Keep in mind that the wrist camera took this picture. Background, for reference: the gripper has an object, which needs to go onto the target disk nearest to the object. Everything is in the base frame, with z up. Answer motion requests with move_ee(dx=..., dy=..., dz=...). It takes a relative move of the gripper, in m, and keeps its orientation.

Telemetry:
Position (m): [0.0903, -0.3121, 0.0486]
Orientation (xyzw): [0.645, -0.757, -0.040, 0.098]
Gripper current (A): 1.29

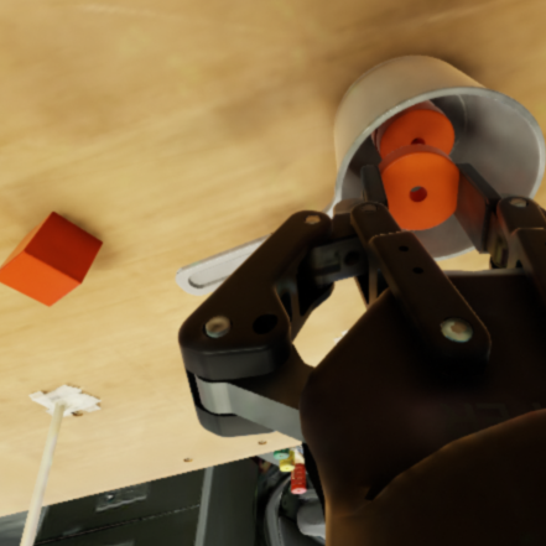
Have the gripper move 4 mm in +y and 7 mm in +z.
move_ee(dx=0.0000, dy=0.0040, dz=0.0070)

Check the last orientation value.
[0.645, -0.757, -0.040, 0.098]
